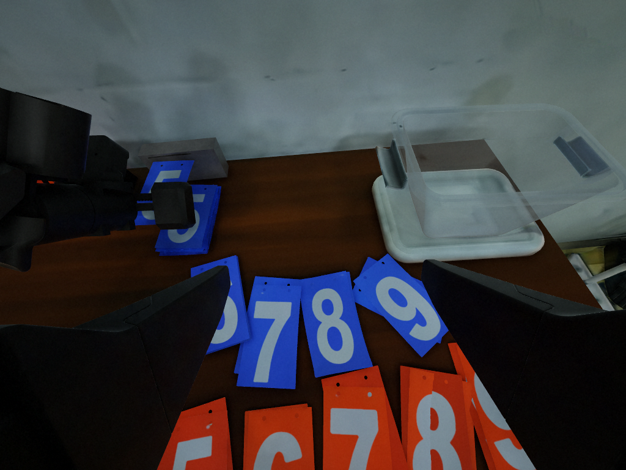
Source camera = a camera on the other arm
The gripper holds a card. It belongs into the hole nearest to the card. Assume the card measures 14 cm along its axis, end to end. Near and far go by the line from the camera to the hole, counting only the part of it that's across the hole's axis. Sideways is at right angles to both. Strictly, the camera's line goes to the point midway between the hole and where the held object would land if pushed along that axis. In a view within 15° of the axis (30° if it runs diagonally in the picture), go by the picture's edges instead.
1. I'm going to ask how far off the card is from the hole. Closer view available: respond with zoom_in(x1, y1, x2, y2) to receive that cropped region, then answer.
zoom_in(130, 130, 230, 230)
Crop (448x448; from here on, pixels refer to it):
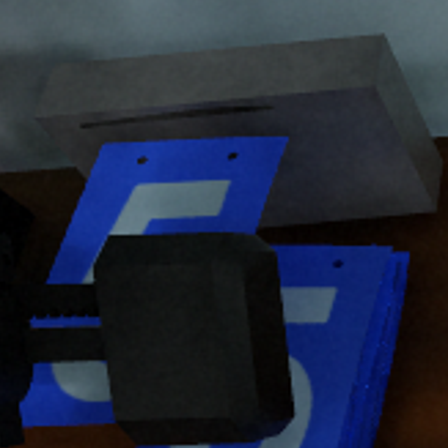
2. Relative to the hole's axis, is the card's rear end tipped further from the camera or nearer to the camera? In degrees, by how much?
3 deg further
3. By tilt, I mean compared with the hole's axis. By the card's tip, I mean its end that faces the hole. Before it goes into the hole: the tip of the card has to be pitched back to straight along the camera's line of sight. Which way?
Away from the lens
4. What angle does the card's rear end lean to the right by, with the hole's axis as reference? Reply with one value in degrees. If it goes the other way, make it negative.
-1
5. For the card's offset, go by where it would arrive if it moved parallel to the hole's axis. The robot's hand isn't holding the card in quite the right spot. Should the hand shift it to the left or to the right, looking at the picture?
It should shift it to the left.
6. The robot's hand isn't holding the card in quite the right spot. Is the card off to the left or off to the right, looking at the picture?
It's off to the right.
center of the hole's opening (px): (175, 115)
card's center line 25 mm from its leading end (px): (179, 182)
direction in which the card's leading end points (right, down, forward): [-0.03, -0.87, 0.49]
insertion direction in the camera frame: [-0.08, -0.85, 0.51]
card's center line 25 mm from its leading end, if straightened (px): (181, 181)
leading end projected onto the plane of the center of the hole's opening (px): (200, 118)
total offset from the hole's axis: 9.3 mm
